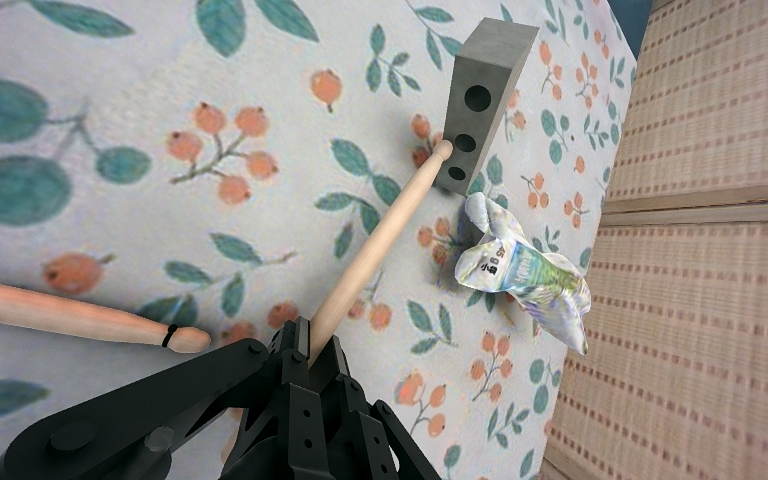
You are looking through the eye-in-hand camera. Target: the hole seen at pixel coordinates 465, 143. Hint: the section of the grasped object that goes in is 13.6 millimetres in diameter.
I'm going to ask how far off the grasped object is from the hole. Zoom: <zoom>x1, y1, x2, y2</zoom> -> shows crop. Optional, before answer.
<zoom>420, 100, 520, 200</zoom>
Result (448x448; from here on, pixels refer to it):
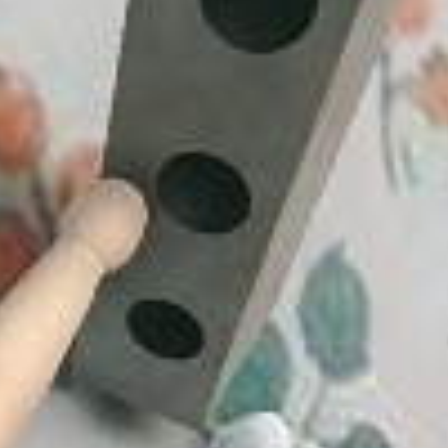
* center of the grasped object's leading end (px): (125, 191)
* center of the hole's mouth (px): (202, 194)
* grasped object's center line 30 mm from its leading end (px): (36, 321)
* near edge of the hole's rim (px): (226, 161)
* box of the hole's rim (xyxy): [155, 152, 250, 234]
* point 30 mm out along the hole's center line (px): (114, 328)
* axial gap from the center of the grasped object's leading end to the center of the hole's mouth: 0.3 mm
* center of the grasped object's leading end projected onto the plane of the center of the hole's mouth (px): (126, 190)
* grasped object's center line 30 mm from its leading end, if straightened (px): (38, 318)
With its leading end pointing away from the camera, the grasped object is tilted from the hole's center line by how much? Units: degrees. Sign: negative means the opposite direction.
-2
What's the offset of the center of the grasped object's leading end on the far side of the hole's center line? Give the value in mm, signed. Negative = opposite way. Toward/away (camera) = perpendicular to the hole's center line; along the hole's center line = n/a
+8.2
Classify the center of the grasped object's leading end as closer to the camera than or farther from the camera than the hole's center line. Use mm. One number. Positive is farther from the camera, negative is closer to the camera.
+8.2
